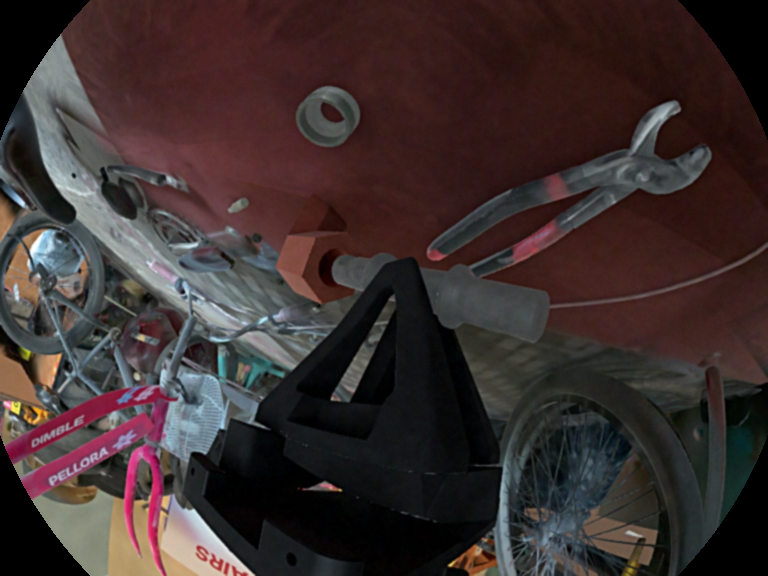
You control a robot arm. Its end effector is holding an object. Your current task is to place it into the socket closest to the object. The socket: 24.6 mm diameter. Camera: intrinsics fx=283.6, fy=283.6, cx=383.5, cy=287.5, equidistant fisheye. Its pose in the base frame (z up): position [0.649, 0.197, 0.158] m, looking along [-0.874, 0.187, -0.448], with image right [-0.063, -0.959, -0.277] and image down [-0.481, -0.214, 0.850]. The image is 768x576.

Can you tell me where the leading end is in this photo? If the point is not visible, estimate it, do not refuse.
(343, 269)

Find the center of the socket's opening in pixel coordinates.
(335, 268)

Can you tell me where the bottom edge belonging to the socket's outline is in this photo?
(331, 287)

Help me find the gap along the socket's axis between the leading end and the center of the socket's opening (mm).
22.2 mm

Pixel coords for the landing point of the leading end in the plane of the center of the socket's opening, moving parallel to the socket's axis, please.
(322, 264)

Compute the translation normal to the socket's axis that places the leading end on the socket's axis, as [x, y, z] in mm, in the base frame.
[-7.0, -5.5, -3.4]

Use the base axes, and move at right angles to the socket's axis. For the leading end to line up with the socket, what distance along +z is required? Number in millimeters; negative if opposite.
-3.4

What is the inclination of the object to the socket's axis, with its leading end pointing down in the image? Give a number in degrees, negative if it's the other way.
0

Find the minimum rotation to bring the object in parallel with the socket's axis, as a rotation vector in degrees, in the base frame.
[0, 0, 0]

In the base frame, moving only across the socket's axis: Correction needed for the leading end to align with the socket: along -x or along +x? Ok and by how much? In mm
-x, 7.0 mm

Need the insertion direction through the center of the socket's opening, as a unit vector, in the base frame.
[-0.50, 0.82, -0.29]

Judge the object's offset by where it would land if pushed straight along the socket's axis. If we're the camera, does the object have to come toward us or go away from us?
away from us
